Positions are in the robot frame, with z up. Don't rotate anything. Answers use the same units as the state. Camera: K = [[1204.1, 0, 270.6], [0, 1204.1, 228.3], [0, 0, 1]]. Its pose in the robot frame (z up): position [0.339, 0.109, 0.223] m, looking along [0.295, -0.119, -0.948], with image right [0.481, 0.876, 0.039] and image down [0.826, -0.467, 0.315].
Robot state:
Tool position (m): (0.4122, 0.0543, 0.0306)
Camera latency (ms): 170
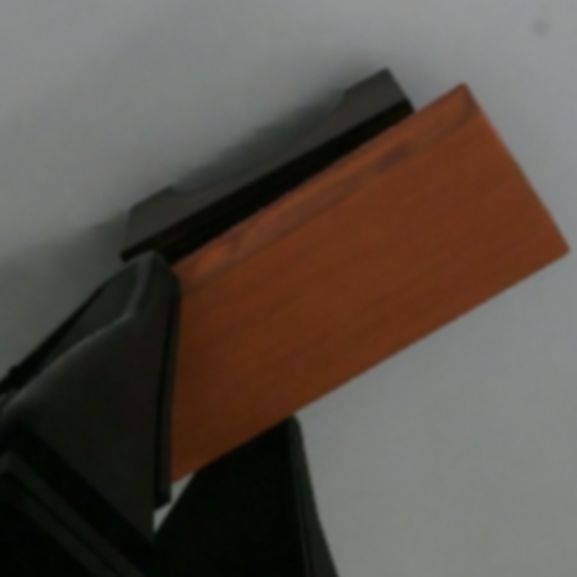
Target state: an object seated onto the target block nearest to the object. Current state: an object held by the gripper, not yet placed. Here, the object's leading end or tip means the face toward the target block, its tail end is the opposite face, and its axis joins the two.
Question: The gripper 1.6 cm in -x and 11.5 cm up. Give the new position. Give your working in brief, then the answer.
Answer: Now at (0.4122, 0.0543, 0.0306)
Move by (-0.0160, 0.0000, 0.1150)
x: 0.4122 - 0.0160 = 0.3962
y: 0.0543 + 0.0000 = 0.0543
z: 0.0306 + 0.1150 = 0.1456
Final answer: (0.3962, 0.0543, 0.1456)
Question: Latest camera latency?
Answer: 170 ms
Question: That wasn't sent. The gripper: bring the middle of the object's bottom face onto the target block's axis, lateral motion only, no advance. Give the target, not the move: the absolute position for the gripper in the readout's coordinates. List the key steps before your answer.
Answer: Now at (0.4122, 0.0543, 0.0306)
Move by (-0.0009, 0.0041, 0.0000)
x: 0.4122 - 0.0009 = 0.4113
y: 0.0543 + 0.0041 = 0.0584
z: 0.0306 + 0.0000 = 0.0306
Final answer: (0.4113, 0.0584, 0.0306)
